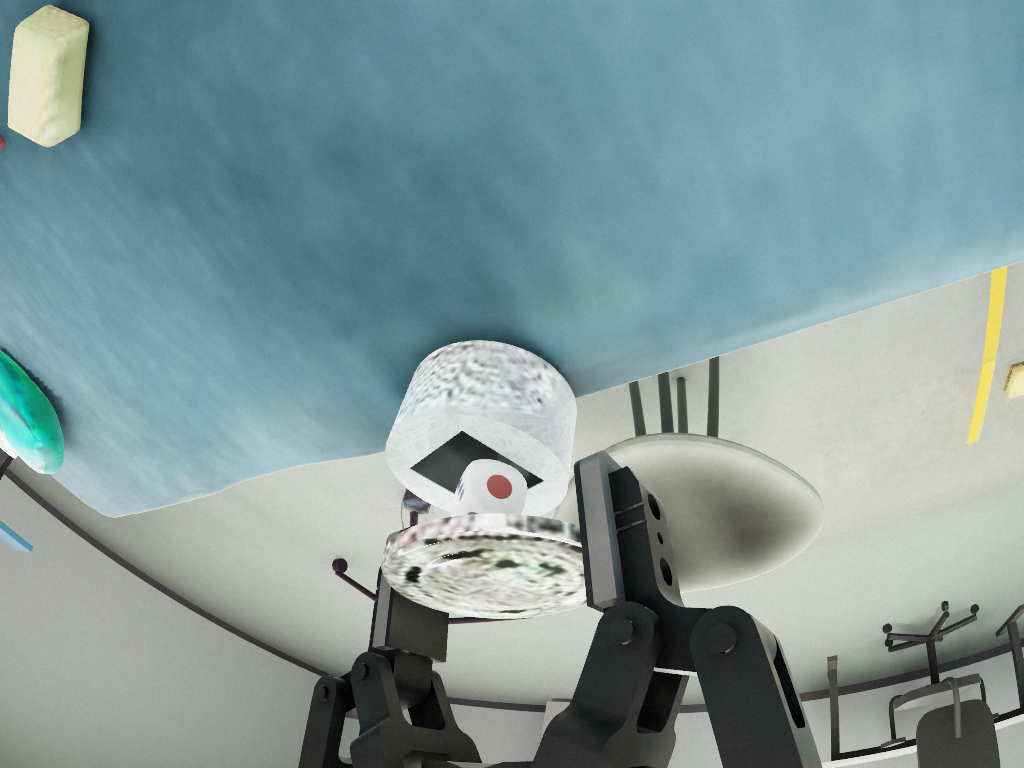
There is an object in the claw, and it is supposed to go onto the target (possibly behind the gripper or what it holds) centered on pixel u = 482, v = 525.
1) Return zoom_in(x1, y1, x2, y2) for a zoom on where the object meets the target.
zoom_in(370, 400, 720, 750)
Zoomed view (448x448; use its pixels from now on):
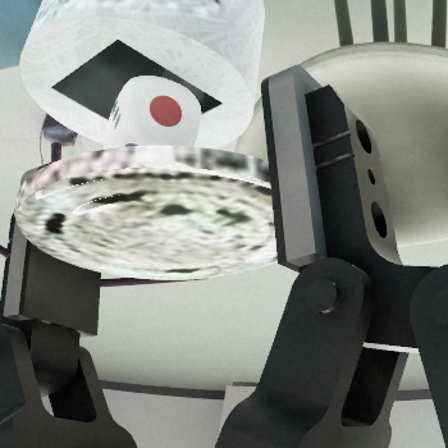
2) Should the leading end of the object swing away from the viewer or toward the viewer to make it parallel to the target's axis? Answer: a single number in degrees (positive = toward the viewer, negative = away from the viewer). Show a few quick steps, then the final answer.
If it were straight, the object would be seen about 68° from end-on
It's seen about 67° from end-on
Its tail end leans 68 - 67 = 1° toward the viewer, so its leading end points away from the viewer
Final answer: 1
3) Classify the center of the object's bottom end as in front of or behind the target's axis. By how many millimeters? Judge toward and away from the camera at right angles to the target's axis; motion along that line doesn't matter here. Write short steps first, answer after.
Leading end at (166,218), target at (143,160)
Gap along the axis ≈ 15.0 mm
Pushed straight on, it lands at (179,153)
Its miss has a component of 14.1 px toward the viewer
Scale that way ≈ 2.12 px/mm
Offset = 14.1 / 2.12 = 6.7 mm
Final answer: In front, 6.7 mm
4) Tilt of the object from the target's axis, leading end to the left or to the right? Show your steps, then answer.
Leading end at (166,218)
10 mm back along its center line: (166,264)
If it were straight, that would be at (157,263)
The difference has a component of 8.4 px to the right
At about 5.21 px/mm, that's 8.4 / 5.21 = 1.6 mm
Its tail end leans asin(1.6 / 10) = 9° that way, so its leading end points to the left
Final answer: Left
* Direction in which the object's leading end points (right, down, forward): [0.00, -0.72, 0.69]
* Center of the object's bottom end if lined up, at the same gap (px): (129,222)
